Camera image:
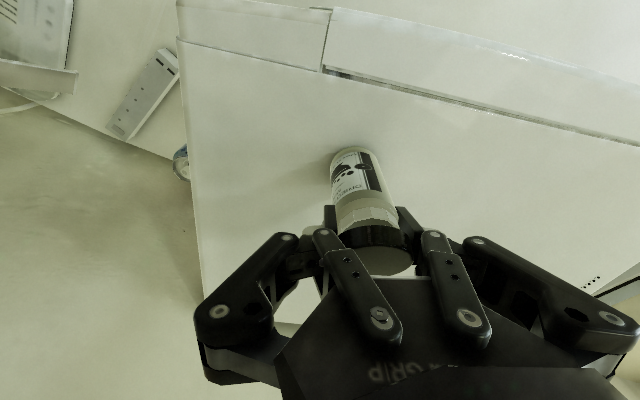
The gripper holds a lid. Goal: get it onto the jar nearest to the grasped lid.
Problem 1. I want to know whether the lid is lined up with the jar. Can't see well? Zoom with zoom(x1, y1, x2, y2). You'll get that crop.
zoom(310, 180, 450, 320)
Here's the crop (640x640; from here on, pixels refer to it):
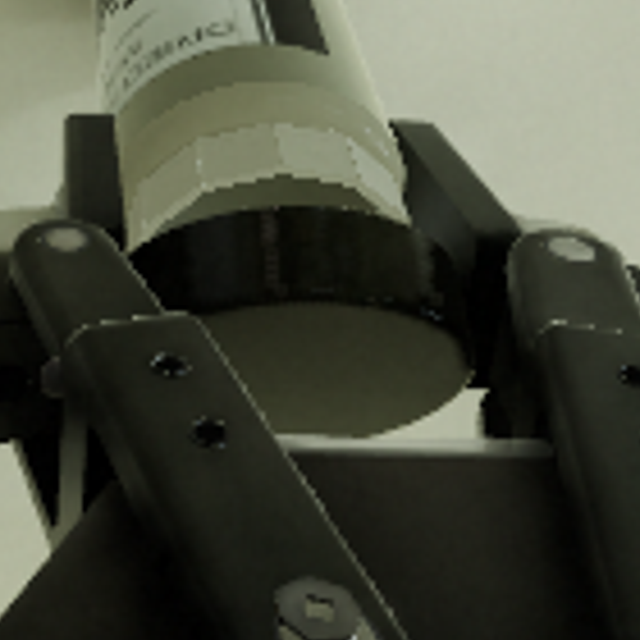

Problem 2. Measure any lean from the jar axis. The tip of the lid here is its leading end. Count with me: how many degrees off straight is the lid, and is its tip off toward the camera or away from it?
14 degrees, toward the camera.

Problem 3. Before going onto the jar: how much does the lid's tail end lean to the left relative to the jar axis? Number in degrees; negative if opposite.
+5

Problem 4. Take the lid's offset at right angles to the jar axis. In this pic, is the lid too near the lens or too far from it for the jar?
Too near

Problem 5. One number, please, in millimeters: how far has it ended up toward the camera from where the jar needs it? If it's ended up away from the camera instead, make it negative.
+2.7 mm
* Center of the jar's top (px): (270, 276)
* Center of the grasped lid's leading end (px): (275, 297)
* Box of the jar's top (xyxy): [127, 168, 416, 369]
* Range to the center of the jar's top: 15.8 cm
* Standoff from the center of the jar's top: 6.2 mm
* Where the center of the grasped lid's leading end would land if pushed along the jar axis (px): (267, 262)
